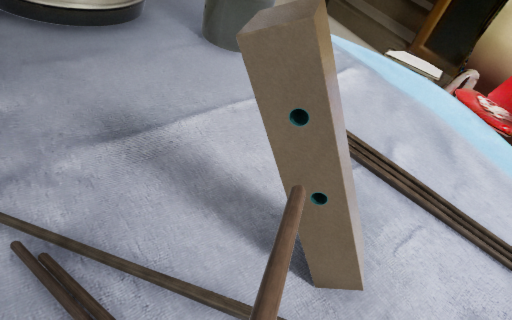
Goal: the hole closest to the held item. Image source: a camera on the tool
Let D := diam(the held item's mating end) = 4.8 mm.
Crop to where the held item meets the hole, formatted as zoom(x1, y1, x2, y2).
zoom(220, 70, 450, 300)
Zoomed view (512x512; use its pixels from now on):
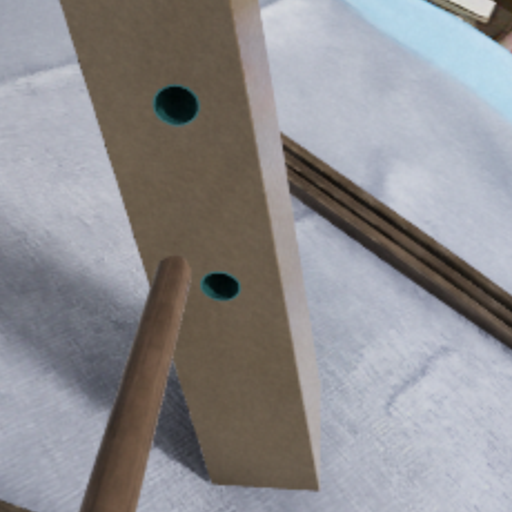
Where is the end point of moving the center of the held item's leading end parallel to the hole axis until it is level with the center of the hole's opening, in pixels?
[207, 124]
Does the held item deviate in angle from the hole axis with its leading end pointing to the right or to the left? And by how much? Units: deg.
2 degrees right
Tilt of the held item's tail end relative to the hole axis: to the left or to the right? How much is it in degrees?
2 degrees left
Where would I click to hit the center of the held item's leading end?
[175, 264]
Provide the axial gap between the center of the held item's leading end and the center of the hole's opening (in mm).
34.8
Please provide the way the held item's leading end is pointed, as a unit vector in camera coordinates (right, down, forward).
[0.28, -0.55, 0.79]
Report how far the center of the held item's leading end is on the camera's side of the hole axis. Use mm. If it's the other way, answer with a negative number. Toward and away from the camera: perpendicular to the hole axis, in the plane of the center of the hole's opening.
-2.2
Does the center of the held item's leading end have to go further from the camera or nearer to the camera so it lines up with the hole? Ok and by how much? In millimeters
2.2 mm nearer
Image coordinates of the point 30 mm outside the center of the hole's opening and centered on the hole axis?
[142, 218]
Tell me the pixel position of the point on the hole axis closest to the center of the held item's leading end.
[135, 241]
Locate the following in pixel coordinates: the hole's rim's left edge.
[155, 100]
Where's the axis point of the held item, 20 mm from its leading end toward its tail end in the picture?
[144, 380]
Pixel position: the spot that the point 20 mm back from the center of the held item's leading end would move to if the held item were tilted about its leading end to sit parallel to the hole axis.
[148, 388]
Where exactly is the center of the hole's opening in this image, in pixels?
[176, 105]
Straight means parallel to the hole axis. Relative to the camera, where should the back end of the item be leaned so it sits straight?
Away from the camera
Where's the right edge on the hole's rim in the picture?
[197, 110]
